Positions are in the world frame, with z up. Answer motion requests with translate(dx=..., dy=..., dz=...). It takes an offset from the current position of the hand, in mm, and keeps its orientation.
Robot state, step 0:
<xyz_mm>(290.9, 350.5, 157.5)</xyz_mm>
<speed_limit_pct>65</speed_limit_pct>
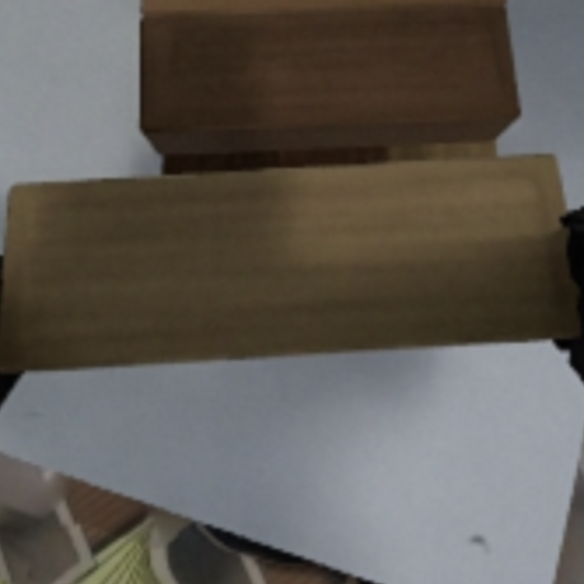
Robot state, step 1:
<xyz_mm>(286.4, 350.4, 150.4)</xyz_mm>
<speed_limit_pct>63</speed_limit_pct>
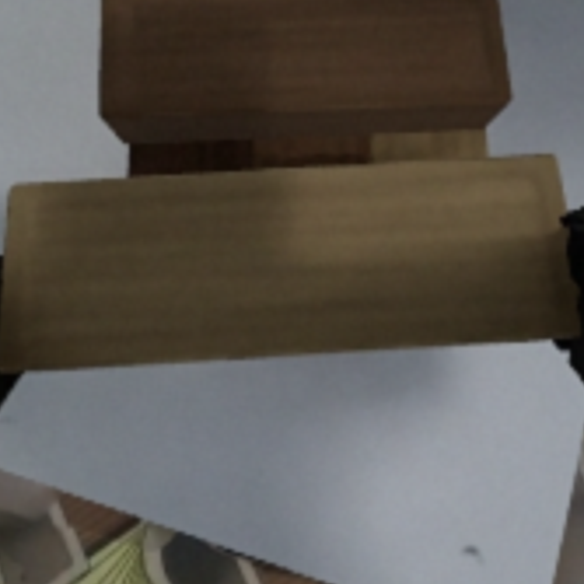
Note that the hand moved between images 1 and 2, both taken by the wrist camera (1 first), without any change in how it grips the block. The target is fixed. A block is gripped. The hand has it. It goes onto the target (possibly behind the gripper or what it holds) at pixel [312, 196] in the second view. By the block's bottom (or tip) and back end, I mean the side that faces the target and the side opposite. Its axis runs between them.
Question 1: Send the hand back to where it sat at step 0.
translate(dx=4.5, dy=0.1, dz=7.1)

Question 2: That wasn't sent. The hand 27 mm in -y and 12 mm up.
translate(dx=0.0, dy=-27.0, dz=12.0)
